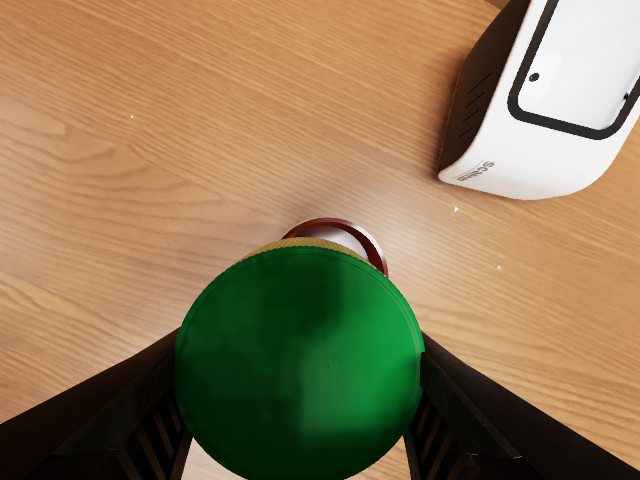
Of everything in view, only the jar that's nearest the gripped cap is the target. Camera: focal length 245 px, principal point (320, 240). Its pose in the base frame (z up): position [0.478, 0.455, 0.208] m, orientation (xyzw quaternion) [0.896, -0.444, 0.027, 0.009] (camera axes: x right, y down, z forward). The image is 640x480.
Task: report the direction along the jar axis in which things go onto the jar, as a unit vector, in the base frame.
[0.00, 0.00, -1.00]

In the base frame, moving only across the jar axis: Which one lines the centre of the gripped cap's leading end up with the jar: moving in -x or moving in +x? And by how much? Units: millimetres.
18.3 mm +x

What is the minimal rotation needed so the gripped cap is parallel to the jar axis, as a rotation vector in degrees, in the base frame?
[-3, 4, 0]

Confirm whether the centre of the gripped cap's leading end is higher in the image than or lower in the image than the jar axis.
lower

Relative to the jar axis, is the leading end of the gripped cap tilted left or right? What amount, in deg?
0 degrees

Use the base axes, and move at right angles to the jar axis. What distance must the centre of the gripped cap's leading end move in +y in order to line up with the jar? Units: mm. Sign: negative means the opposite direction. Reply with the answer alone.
-0.2

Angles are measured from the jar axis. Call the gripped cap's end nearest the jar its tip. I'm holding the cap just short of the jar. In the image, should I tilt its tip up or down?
Down

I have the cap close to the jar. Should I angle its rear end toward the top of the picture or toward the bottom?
Top

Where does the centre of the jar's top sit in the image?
(328, 278)

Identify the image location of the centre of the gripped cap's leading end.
(303, 331)

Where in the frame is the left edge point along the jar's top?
(265, 279)

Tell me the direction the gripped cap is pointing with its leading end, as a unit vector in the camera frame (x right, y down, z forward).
[-0.05, -0.08, 1.00]

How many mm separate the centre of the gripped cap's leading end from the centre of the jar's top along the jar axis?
Unclear from nearly end-on: probably 23 to 36 mm. A look from the side would help.

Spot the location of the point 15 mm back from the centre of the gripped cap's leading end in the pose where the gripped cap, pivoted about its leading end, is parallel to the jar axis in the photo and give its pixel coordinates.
(303, 349)

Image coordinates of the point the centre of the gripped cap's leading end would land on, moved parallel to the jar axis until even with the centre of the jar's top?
(304, 309)
